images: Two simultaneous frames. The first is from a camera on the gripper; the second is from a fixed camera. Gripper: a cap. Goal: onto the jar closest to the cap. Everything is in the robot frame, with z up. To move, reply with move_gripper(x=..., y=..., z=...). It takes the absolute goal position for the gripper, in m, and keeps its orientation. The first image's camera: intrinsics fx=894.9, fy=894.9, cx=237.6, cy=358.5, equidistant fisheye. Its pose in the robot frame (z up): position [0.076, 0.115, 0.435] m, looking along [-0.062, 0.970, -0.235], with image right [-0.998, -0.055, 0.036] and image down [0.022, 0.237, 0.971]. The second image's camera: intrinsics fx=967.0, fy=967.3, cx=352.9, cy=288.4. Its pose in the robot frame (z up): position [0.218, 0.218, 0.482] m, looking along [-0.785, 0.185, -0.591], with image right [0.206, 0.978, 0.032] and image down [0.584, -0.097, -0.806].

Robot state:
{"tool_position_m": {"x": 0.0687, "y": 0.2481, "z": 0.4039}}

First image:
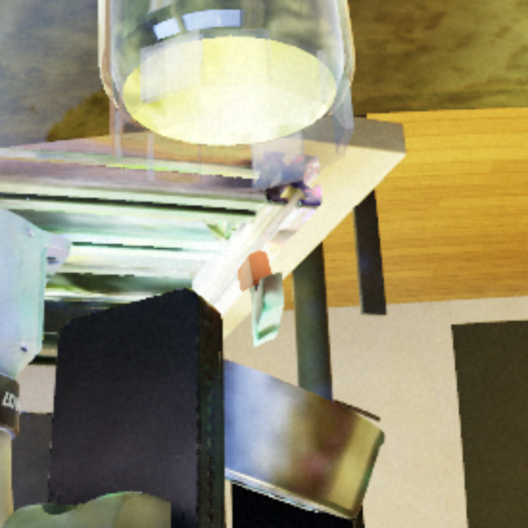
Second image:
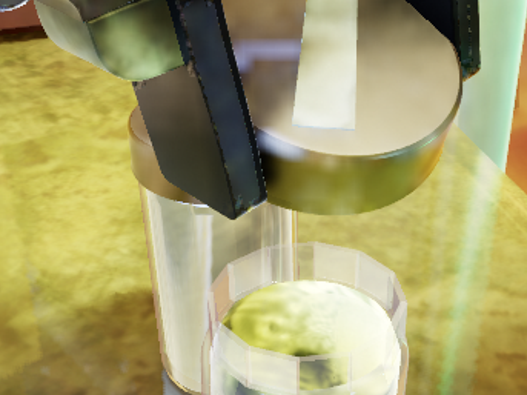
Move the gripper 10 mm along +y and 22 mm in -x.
move_gripper(x=0.0467, y=0.2581, z=0.4039)
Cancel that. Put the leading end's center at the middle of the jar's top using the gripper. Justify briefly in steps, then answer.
Now at {"x": 0.0687, "y": 0.2481, "z": 0.4039}
Move by {"x": 0.0002, "y": -0.0017, "z": -0.0398}
x: 0.0687 + 0.0002 = 0.0689
y: 0.2481 - 0.0017 = 0.2464
z: 0.4039 - 0.0398 = 0.3641
So: move_gripper(x=0.0689, y=0.2464, z=0.3641)
